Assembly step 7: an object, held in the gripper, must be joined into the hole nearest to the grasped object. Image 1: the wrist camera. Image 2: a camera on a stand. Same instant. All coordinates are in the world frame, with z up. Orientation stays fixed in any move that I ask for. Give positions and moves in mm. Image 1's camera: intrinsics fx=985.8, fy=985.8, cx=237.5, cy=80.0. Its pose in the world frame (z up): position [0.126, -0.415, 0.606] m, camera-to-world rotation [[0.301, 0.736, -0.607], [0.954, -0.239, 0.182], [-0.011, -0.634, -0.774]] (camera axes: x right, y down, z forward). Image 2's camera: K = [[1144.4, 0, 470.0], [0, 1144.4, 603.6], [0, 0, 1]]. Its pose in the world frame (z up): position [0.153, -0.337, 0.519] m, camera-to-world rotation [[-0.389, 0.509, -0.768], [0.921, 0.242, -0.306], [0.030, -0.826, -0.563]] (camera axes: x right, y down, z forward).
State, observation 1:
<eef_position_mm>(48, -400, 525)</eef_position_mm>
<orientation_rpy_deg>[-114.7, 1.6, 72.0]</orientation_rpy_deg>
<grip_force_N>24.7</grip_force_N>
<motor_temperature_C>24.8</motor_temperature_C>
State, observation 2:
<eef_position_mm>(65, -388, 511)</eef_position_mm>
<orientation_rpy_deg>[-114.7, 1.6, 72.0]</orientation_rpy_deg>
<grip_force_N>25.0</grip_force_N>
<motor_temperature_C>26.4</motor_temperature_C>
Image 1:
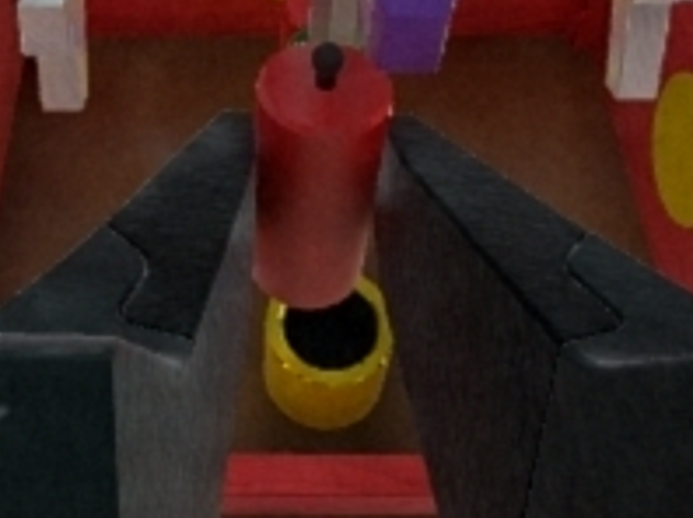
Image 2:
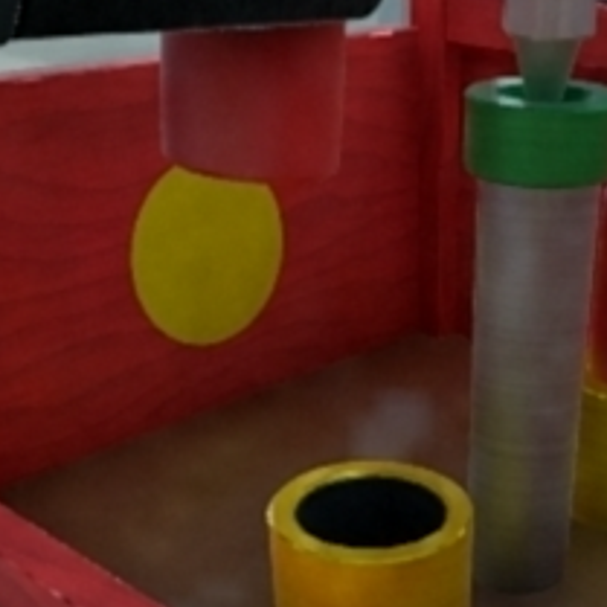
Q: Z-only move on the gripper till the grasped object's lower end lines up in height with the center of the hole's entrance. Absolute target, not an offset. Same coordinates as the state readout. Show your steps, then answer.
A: Now at (65, -388, 511)
Move by (0, 0, -32)
x: 65 + 0 = 65
y: -388 + 0 = -388
z: 511 - 32 = 479
Answer: (65, -388, 479)
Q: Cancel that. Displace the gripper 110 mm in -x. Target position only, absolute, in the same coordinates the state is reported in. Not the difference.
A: (-45, -388, 511)
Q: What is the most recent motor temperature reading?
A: 26.4 C
